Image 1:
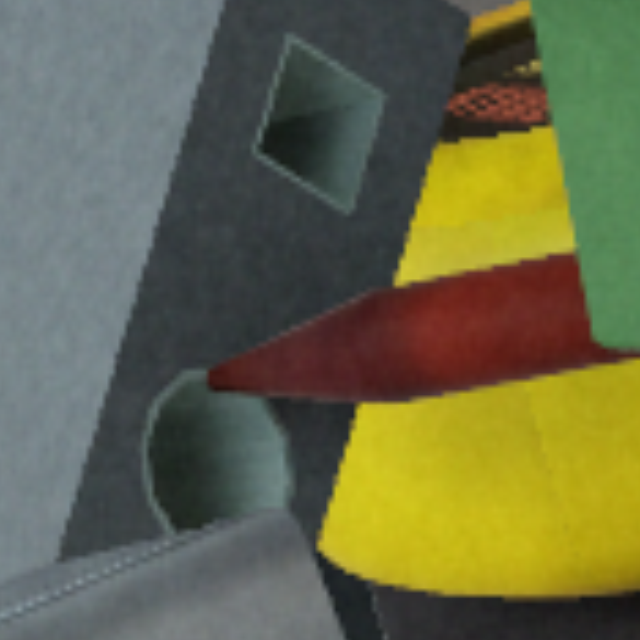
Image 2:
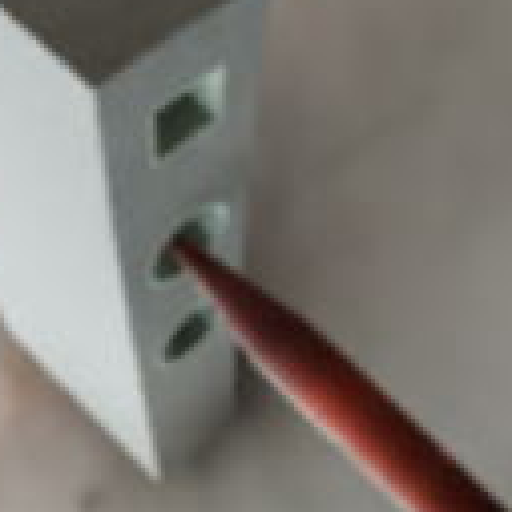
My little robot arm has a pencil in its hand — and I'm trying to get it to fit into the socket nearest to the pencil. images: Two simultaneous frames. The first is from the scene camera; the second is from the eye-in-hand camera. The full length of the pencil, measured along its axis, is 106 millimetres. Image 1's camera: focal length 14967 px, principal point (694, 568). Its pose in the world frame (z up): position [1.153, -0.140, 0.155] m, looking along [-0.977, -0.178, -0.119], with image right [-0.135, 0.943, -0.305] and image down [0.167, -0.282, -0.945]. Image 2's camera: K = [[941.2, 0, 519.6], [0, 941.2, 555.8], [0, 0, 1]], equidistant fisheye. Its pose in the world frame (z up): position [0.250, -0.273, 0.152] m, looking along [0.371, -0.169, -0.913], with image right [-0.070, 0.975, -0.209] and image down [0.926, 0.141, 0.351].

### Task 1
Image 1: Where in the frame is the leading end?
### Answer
(210, 380)
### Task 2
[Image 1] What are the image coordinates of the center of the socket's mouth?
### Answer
(217, 466)
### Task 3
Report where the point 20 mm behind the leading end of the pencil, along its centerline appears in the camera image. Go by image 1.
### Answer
(418, 340)
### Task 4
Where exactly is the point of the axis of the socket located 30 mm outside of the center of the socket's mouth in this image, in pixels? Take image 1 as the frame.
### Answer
(537, 403)
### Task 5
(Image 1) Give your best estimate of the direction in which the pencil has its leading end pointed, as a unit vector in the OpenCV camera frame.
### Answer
[-0.65, 0.11, 0.75]
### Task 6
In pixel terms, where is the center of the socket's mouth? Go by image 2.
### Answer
(188, 244)
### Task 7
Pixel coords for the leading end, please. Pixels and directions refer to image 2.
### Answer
(172, 237)
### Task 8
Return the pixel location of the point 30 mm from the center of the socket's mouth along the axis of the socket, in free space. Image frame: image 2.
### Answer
(380, 422)
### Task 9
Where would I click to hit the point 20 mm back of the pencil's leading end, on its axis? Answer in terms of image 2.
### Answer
(301, 360)
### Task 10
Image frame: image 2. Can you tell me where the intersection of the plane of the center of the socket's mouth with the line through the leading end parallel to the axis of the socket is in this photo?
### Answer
(171, 236)
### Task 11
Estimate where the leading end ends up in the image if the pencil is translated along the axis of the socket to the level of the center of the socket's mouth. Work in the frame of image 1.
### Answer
(209, 381)
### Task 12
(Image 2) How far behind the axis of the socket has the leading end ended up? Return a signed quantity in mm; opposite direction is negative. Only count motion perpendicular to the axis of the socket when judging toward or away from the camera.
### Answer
-5
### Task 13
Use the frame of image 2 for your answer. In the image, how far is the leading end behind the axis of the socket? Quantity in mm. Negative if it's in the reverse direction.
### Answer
-5
